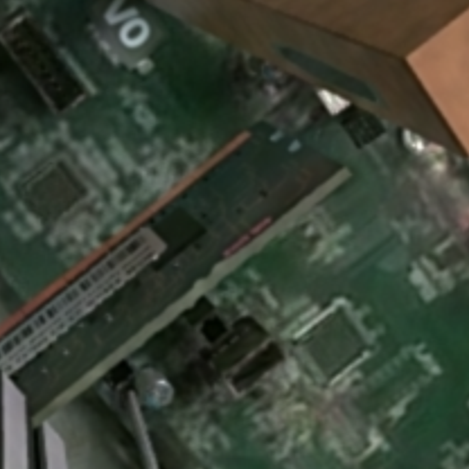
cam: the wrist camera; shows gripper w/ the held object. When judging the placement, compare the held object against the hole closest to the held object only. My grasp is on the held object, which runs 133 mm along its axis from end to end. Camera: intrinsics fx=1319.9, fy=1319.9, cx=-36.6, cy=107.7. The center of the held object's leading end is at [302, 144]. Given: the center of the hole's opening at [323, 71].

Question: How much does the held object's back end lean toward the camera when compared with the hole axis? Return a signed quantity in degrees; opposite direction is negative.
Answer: 0.3
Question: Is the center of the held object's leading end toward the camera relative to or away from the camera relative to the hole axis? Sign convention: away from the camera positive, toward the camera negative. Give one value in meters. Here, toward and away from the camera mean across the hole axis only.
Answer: 0.0019
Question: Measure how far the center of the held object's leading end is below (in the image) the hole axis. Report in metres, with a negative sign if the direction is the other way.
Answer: 0.0064
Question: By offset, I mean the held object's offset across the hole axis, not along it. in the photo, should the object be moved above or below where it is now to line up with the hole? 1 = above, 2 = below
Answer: 1
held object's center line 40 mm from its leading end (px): [88, 316]
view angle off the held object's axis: 80.2°
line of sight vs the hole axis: 78.0°
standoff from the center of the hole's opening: 0.0087 m
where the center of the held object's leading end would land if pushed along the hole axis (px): [349, 107]
